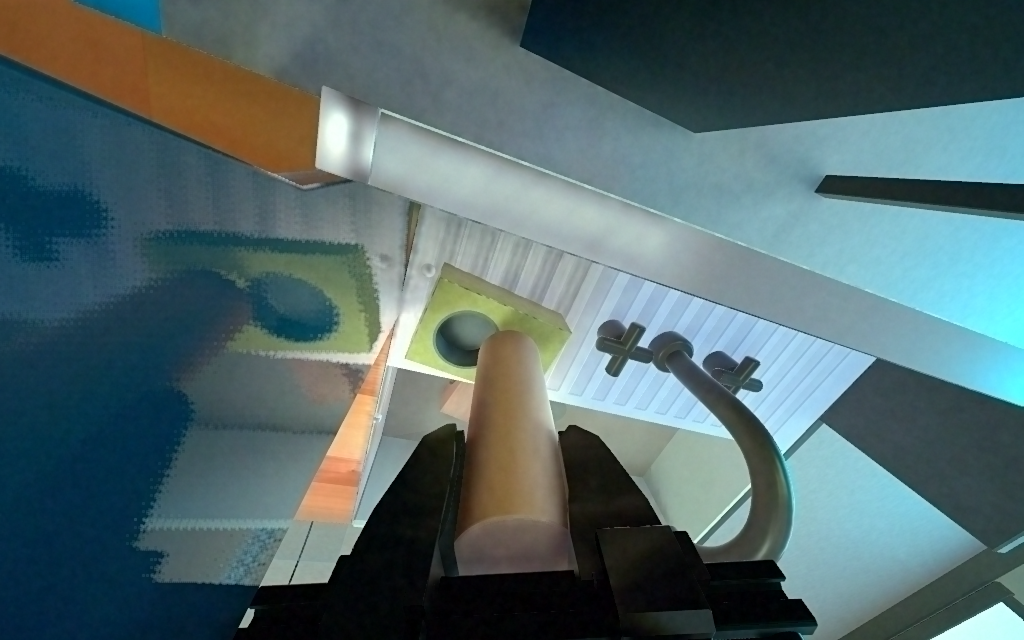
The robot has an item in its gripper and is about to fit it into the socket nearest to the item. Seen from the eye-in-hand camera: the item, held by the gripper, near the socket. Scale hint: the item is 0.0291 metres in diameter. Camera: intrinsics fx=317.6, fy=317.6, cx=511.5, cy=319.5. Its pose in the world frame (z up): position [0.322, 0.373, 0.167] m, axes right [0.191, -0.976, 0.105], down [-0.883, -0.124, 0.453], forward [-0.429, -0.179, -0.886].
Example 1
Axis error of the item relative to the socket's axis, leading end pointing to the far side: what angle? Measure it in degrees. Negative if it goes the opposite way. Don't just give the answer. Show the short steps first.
If it were straight, the item would be seen about 34° from end-on
It's seen about 30° from end-on
Its tail end leans 34 - 30 = 4° to the near side, so its leading end points to the far side
Final answer: 4

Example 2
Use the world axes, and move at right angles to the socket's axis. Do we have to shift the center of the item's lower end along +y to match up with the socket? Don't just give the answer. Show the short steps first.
Move right ≈ -20.1 mm, along [0.21, -0.98, 0.00]
Move to the far side ≈ -0.2 mm, along [-0.98, -0.21, 0.00]
y: -20.1 × -0.98 + -0.2 × -0.21 = 19.7 mm
Final answer: yes

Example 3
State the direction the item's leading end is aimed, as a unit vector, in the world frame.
[-0.05, -0.09, -0.99]

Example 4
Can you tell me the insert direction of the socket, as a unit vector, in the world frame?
[0.00, 0.00, -1.00]

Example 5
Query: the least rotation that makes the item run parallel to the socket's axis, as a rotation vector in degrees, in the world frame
[5, -3, 0]

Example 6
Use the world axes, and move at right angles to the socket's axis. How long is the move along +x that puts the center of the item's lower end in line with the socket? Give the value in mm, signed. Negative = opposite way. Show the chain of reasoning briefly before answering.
Move right ≈ -20.1 mm, along [0.21, -0.98, 0.00]
Move to the far side ≈ -0.2 mm, along [-0.98, -0.21, 0.00]
x: -20.1 × 0.21 + -0.2 × -0.98 = -4.0 mm
Final answer: -4.0

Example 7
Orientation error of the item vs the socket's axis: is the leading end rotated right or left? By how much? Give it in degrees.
right, 4°

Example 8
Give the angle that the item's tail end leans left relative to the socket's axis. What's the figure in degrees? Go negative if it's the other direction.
4

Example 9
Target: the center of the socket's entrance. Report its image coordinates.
[467, 341]

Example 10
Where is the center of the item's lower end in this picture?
[508, 357]

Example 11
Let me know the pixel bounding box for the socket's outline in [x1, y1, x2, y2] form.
[435, 313, 498, 366]

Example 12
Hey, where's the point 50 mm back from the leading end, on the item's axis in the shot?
[511, 432]

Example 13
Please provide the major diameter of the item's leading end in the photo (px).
61 px

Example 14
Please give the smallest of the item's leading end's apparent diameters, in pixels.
53 px

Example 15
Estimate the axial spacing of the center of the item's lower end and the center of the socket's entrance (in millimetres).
17.9 mm

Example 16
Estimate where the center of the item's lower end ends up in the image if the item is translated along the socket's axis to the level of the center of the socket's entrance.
[505, 338]

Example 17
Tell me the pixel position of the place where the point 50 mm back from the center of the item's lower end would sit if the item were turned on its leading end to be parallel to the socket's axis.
[523, 439]
